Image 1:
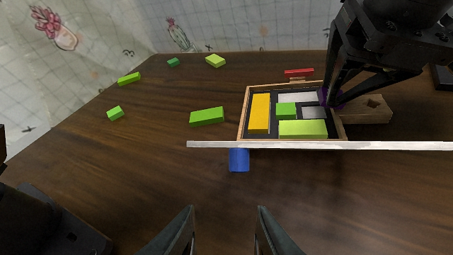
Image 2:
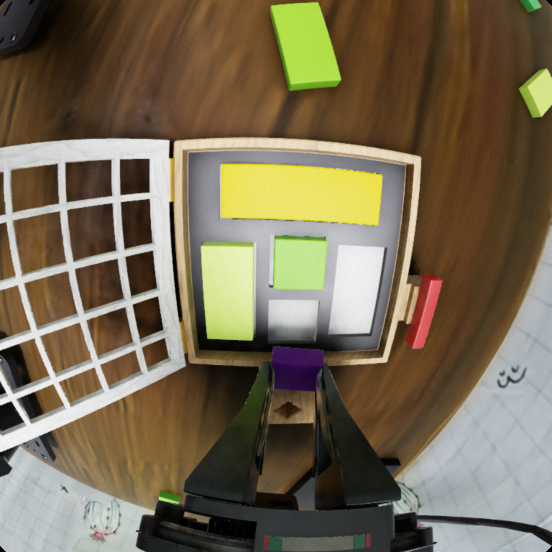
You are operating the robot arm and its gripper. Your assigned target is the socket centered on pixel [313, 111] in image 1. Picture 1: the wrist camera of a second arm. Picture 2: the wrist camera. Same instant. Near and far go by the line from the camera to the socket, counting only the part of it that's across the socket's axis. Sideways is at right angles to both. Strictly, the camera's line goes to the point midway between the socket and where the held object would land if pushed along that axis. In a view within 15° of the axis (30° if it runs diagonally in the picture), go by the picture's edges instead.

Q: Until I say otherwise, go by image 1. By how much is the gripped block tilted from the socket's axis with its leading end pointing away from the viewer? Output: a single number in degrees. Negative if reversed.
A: 2
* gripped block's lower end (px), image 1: (329, 100)
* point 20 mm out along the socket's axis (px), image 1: (315, 99)
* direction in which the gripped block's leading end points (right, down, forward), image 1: [-0.04, 0.60, 0.80]
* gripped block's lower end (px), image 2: (295, 362)
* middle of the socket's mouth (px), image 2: (293, 322)
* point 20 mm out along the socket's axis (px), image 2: (296, 341)
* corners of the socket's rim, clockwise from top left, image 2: (268, 299), (320, 300), (315, 343), (267, 343)
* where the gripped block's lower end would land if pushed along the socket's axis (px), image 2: (293, 347)
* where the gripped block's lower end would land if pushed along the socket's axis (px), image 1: (327, 110)
